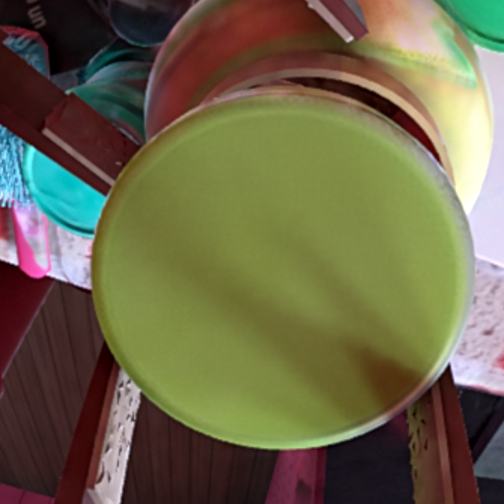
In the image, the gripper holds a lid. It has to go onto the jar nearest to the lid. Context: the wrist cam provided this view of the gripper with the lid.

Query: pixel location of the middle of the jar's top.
x=310, y=208
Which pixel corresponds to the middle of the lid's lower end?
x=283, y=268
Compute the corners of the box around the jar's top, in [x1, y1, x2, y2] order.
[167, 69, 456, 314]
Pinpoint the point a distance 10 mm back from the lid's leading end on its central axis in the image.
x=283, y=285
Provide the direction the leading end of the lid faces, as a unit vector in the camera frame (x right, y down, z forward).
[0.01, -0.41, 0.91]
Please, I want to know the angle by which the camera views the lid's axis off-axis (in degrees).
22
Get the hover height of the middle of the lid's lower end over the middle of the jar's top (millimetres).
25.0
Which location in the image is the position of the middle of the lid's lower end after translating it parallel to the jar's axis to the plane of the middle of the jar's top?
x=292, y=210
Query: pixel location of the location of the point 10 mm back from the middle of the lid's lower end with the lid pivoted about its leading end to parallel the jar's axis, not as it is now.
x=279, y=296
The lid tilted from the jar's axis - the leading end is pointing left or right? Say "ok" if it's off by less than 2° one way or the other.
left
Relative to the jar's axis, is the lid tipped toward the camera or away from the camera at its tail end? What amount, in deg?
17° toward
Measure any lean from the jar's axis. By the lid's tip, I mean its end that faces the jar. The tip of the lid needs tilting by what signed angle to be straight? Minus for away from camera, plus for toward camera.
+17°
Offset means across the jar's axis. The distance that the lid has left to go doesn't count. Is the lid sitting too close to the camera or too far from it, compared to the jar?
Too far
